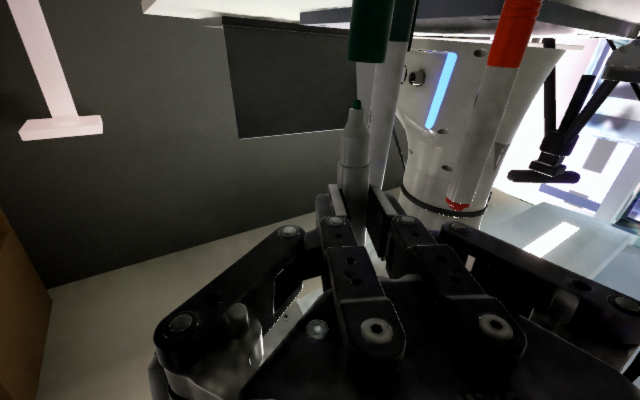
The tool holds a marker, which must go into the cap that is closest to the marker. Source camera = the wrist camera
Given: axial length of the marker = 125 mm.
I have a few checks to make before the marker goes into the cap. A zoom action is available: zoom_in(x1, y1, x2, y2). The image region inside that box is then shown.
zoom_in(280, 30, 410, 160)
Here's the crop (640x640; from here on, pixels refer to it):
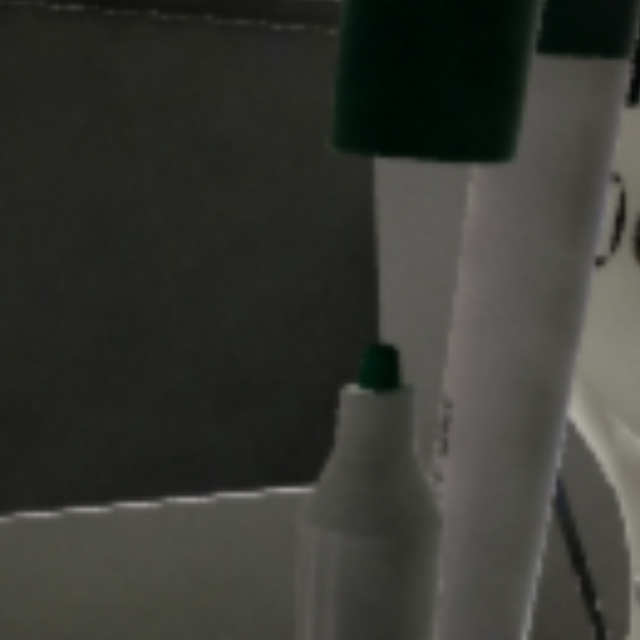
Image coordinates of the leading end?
[381, 343]
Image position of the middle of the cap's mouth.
[421, 154]
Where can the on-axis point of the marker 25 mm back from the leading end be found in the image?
[368, 604]
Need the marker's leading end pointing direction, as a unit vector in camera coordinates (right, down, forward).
[-0.01, -0.89, -0.46]
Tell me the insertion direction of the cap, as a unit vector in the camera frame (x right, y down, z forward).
[0.05, -0.88, -0.48]
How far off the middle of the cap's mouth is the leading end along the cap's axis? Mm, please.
16.0 mm
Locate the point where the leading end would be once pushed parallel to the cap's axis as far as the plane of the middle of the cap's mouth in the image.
[402, 151]
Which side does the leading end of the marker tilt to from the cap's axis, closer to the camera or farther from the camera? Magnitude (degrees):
farther, 1 deg
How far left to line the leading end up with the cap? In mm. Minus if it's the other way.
-1.6
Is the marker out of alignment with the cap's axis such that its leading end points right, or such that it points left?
left
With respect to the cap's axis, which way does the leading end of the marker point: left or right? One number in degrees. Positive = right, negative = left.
-3
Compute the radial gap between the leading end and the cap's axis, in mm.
3.5 mm
